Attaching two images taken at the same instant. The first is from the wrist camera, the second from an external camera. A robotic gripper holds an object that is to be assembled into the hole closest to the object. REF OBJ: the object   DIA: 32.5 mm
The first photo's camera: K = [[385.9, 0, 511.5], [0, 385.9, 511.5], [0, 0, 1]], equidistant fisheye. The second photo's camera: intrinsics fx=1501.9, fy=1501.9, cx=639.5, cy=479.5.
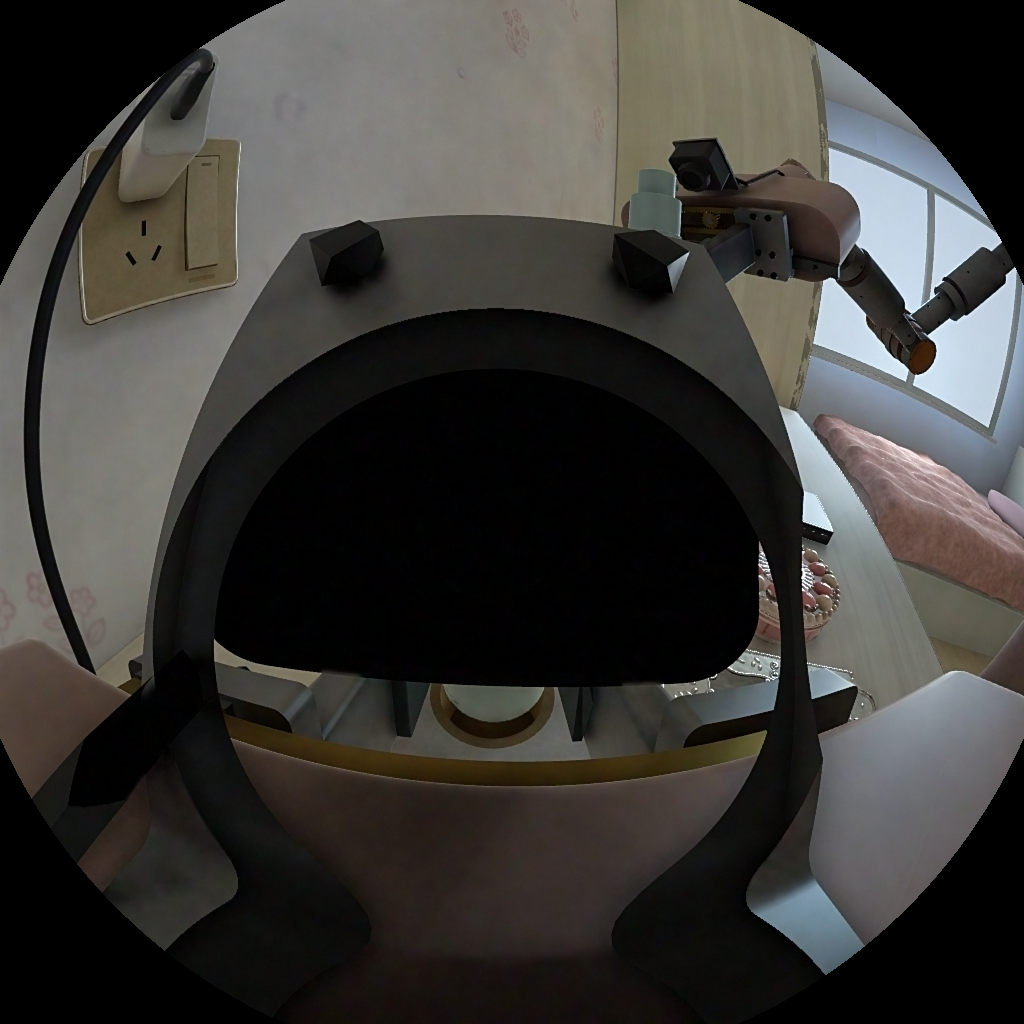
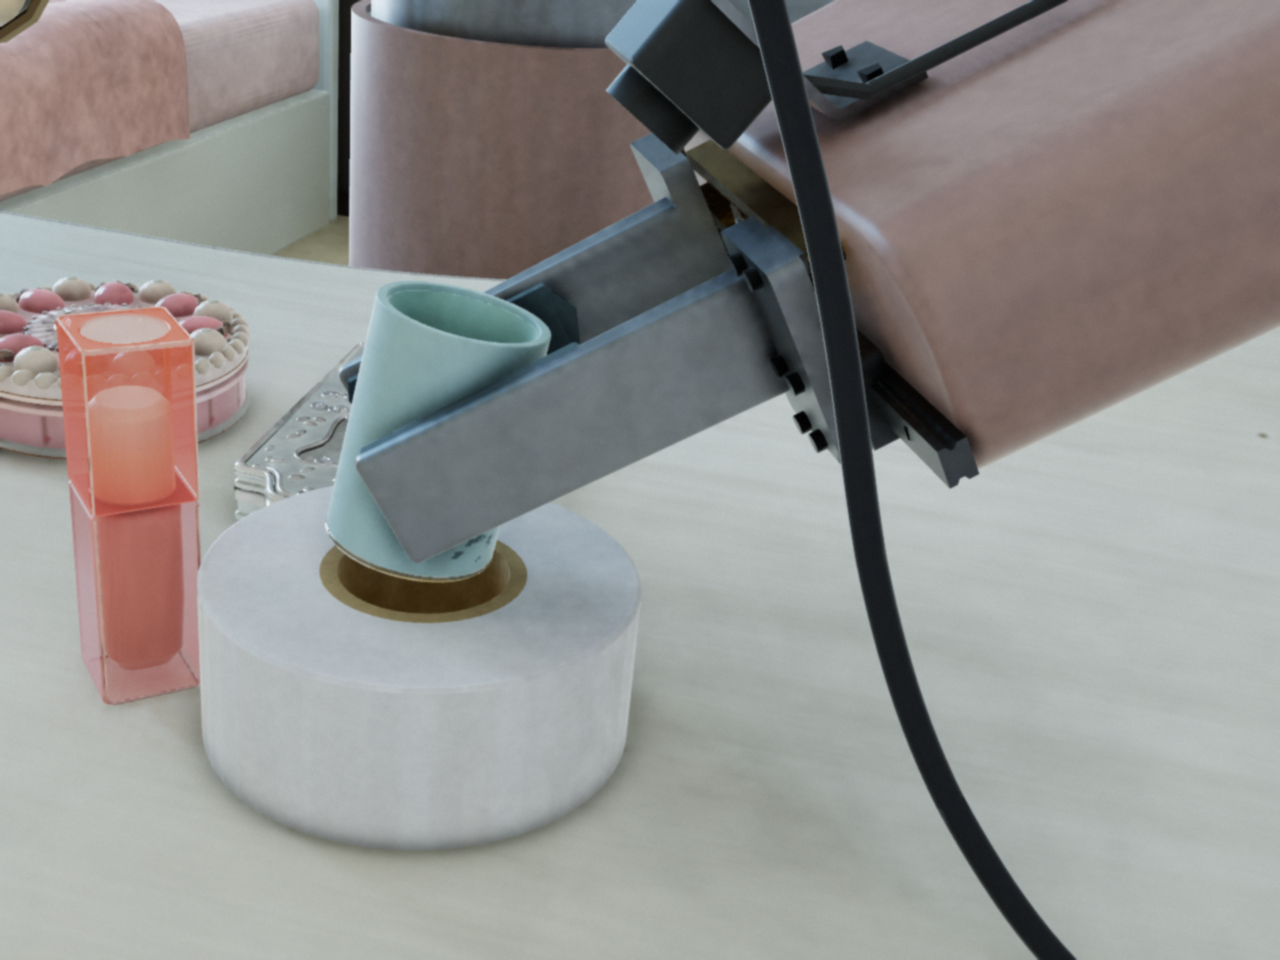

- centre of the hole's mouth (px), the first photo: (492, 692)
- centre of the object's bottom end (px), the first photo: (493, 675)
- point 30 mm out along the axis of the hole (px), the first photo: (492, 635)
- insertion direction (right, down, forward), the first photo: [-0.04, 0.84, 0.54]
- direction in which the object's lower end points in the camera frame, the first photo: [-0.05, 0.73, 0.69]
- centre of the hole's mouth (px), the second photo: (424, 570)
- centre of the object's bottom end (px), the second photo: (408, 543)
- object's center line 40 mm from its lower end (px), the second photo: (455, 351)
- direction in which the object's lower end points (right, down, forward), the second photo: [-0.27, 0.89, 0.36]
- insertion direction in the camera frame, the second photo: [-0.09, 0.90, 0.42]
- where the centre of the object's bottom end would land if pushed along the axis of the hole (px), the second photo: (407, 569)
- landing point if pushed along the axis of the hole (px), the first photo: (493, 684)
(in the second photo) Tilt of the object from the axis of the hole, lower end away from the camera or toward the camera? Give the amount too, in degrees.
toward, 1.7°
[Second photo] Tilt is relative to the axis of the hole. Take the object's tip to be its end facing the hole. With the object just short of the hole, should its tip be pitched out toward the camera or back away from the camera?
Back away from the camera
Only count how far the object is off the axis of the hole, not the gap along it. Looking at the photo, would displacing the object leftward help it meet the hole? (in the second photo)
No
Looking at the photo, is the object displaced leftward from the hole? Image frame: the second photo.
Yes
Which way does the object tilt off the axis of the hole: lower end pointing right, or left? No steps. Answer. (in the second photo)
left
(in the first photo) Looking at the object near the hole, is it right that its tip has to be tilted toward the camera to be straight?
Yes
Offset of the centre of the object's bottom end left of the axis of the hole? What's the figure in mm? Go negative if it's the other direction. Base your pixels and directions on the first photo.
-0.5
